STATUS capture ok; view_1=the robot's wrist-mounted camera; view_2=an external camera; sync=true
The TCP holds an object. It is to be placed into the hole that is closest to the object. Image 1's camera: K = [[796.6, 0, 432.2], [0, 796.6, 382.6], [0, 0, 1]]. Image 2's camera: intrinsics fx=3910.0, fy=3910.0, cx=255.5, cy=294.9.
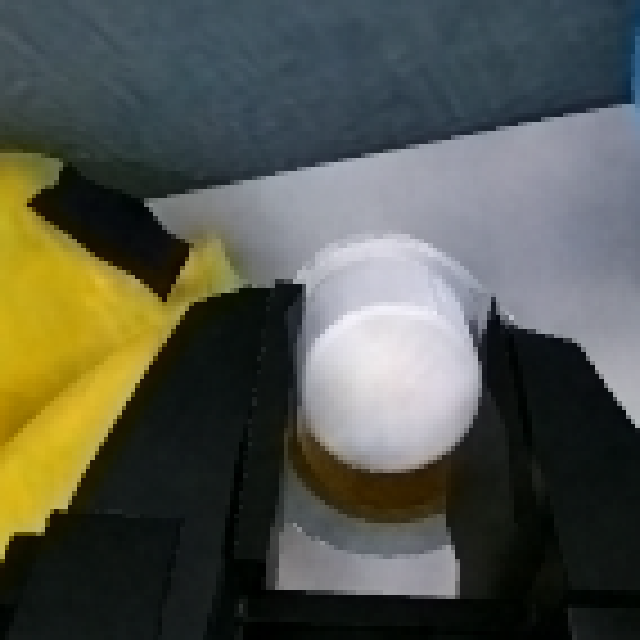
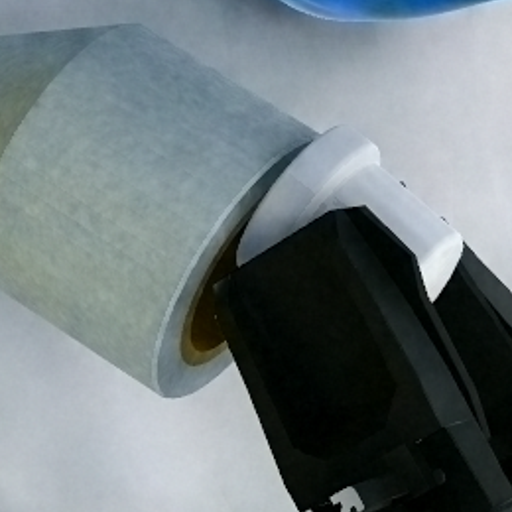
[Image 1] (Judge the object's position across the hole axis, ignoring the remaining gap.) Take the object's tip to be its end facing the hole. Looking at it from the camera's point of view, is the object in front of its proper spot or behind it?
front

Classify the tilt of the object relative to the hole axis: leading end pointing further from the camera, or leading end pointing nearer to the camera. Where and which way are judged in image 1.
Nearer

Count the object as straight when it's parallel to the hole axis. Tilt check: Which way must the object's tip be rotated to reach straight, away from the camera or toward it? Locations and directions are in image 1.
The tip must be rotated 6° away from the camera.
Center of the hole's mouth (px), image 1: (395, 420)
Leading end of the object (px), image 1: (379, 325)
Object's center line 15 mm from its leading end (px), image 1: (386, 365)
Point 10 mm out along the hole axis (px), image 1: (399, 445)
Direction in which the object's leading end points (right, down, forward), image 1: [-0.12, -0.38, 0.92]
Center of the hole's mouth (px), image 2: (248, 270)
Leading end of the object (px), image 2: (292, 195)
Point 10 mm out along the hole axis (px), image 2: (304, 306)
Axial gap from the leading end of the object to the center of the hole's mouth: 1.9 mm
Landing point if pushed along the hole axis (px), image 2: (281, 188)
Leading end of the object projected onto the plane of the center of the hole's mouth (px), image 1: (378, 322)
